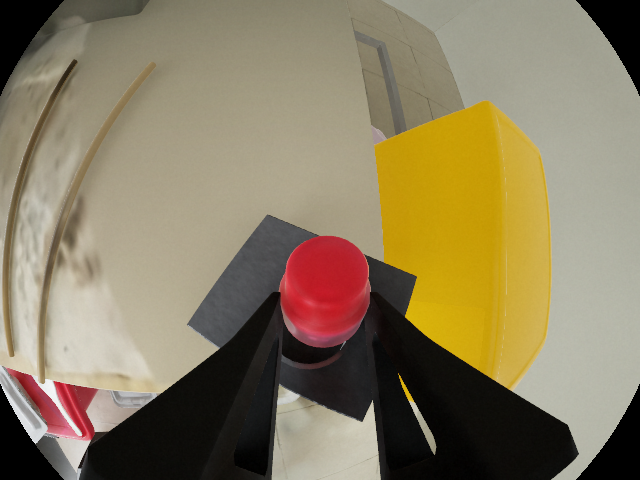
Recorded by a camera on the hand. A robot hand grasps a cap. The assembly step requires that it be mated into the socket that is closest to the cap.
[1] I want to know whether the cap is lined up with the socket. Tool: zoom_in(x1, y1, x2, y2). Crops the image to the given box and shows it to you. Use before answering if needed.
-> zoom_in(210, 180, 430, 400)
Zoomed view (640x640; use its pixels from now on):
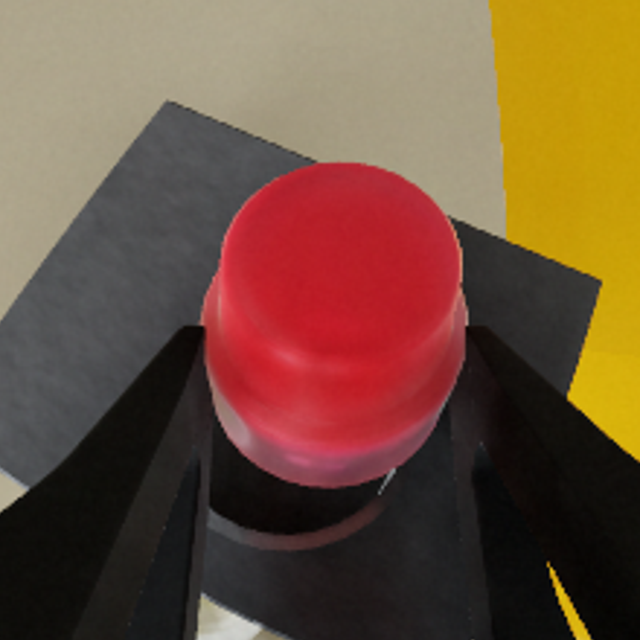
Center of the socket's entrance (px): [288, 412]
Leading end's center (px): [329, 372]
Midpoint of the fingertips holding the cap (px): [334, 362]
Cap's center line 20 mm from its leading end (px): [336, 297]
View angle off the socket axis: 15 deg
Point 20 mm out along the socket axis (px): [286, 369]
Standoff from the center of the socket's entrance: 4 mm
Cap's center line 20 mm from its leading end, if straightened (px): [336, 318]
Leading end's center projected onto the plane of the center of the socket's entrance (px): [328, 380]
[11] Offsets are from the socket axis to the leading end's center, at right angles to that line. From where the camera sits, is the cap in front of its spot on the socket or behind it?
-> behind
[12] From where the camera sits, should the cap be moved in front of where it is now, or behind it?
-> in front
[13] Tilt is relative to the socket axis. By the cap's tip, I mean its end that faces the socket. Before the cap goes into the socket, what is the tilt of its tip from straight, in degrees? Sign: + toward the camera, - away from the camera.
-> +8°
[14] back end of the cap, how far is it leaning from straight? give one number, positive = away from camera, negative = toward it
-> +8°
